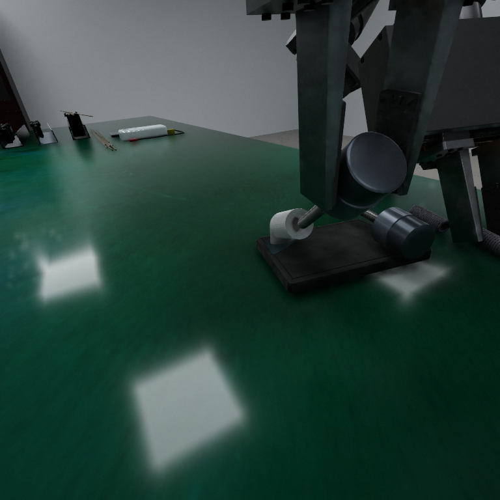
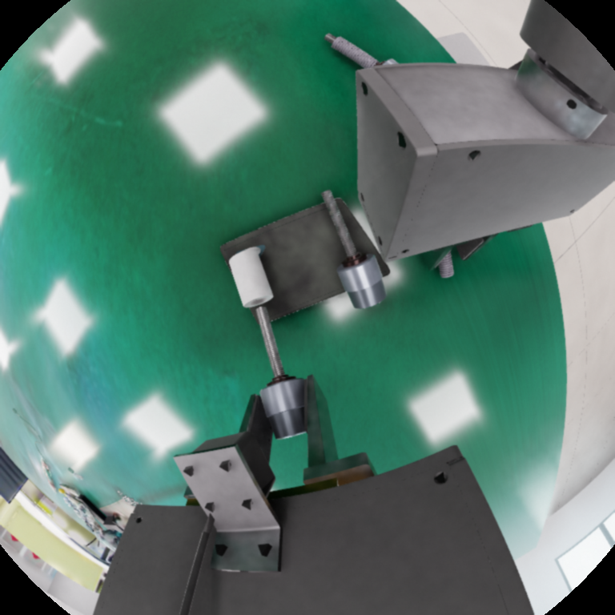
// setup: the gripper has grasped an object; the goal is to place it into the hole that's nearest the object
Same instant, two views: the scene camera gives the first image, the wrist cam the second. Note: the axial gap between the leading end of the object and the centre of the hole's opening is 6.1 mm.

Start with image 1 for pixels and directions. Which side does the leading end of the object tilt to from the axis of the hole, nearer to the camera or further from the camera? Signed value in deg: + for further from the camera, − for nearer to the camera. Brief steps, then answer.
Leading end at (302, 223)
50 mm back along its center line: (333, 197)
If it were straight, that would be at (339, 220)
The difference has a component of 2.2 px nearer to the camera
At about 1.58 px/mm, that's 2.2 / 1.58 = 1.4 mm
Its tail end leans asin(1.4 / 50) = 2° that way, so its leading end points further from the camera
Answer: 2
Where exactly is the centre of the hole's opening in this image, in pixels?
(299, 223)
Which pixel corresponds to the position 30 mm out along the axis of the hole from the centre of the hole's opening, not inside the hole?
(317, 222)
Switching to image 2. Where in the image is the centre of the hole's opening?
(258, 301)
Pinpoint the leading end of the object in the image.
(261, 309)
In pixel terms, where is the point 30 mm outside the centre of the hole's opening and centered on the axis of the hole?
(272, 339)
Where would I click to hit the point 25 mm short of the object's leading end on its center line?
(269, 340)
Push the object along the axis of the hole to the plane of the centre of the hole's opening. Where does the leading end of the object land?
(258, 301)
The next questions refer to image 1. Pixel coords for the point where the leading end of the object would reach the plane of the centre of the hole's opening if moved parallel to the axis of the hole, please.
(299, 223)
